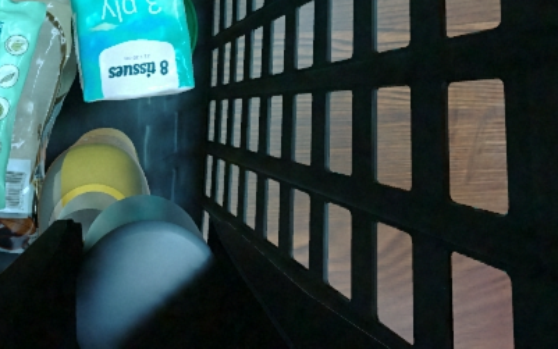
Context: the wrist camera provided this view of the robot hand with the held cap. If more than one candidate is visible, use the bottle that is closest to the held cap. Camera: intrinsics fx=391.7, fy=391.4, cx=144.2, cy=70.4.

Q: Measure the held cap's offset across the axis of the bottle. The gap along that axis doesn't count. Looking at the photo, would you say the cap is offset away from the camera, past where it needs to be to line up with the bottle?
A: No

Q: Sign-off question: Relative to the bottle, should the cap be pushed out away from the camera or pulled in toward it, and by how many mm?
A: Out away from the camera, 5.6 mm

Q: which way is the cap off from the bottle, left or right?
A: right

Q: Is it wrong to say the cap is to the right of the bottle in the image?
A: No
